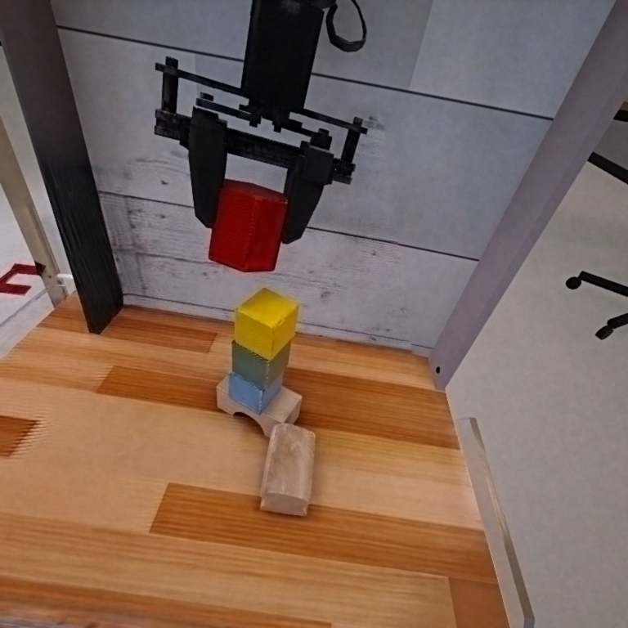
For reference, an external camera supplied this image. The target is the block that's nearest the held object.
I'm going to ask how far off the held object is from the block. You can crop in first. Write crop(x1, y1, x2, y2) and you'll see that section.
crop(130, 170, 330, 370)
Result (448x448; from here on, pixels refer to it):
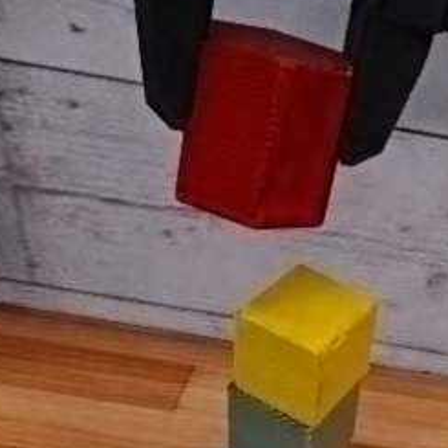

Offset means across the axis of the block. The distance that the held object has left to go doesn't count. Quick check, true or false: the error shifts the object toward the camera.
False

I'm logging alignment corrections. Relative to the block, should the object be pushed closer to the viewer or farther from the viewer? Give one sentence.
It should be pushed closer to the viewer.

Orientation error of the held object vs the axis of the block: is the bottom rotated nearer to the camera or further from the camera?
nearer

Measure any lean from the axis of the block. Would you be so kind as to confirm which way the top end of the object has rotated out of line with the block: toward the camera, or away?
Away

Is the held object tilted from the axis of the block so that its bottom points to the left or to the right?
left

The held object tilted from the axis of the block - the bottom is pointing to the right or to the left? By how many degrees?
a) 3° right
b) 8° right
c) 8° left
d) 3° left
c
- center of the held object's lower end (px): [249, 200]
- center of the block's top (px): [309, 304]
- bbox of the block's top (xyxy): [234, 260, 379, 354]
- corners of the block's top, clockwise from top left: [234, 310], [298, 260], [379, 298], [321, 354]
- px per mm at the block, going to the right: 3.7
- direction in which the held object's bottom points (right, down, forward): [-0.26, 0.87, 0.42]
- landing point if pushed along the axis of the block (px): [248, 272]
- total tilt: 15°
